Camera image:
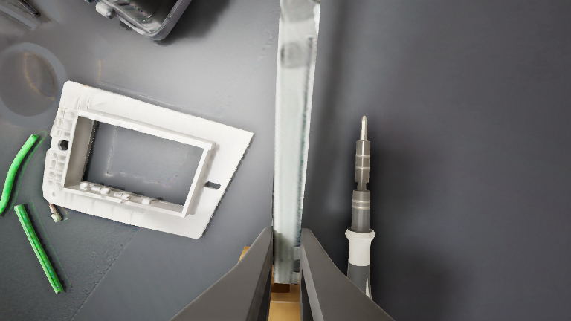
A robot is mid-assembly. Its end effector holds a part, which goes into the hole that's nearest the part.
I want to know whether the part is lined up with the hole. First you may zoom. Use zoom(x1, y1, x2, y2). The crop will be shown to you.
zoom(190, 161, 350, 321)
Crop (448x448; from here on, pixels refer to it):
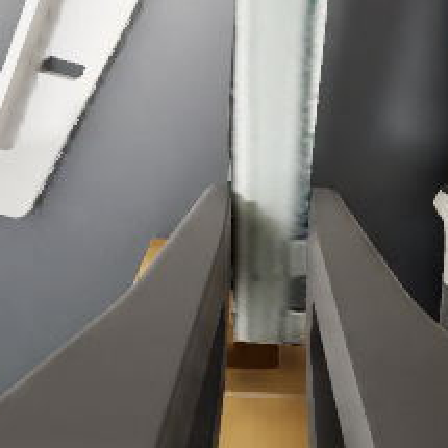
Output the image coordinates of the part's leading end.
(269, 317)
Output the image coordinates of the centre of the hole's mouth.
(238, 345)
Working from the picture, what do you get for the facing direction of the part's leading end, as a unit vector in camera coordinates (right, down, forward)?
[-0.03, 0.92, 0.39]
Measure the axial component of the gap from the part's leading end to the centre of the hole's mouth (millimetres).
6 mm
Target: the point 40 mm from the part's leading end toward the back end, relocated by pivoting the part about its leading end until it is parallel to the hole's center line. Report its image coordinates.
(278, 50)
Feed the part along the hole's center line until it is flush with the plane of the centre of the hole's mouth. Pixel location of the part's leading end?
(268, 353)
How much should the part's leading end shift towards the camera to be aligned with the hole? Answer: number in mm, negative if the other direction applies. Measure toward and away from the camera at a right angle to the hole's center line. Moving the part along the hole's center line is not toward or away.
-2
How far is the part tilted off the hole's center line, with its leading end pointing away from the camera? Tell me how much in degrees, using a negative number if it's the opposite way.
+19
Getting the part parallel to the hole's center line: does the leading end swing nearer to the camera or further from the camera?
nearer
